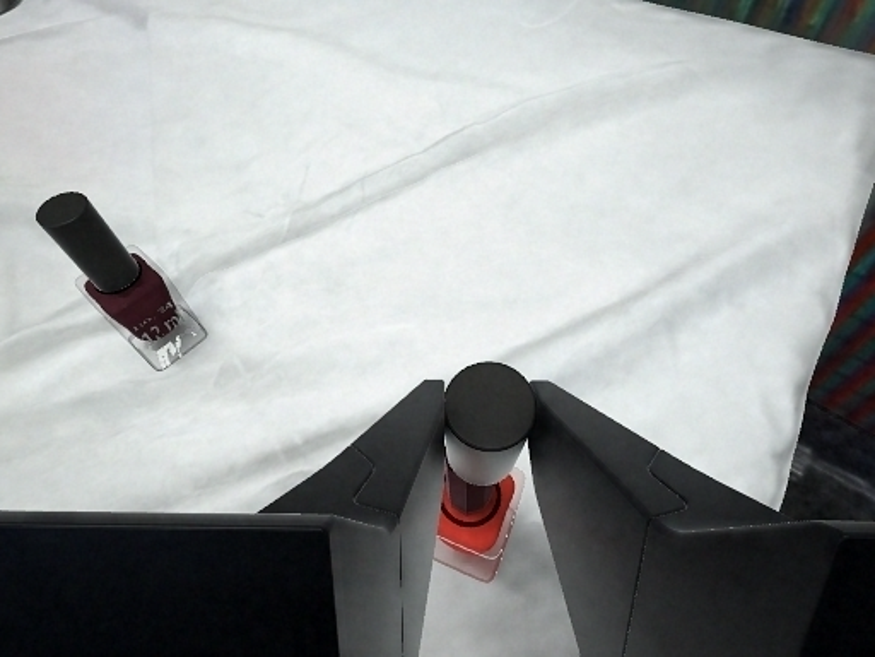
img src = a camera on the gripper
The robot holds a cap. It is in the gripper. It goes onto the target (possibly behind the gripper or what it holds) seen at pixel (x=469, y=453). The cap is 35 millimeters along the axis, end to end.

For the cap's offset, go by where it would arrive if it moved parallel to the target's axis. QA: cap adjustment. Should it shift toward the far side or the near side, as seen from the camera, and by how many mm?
Near side, 0.7 mm

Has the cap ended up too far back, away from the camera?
Yes

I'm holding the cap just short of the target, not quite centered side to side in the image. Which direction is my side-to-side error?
Rightward.

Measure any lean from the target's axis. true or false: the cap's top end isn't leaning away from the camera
true

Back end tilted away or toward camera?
toward

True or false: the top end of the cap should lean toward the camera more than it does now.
False
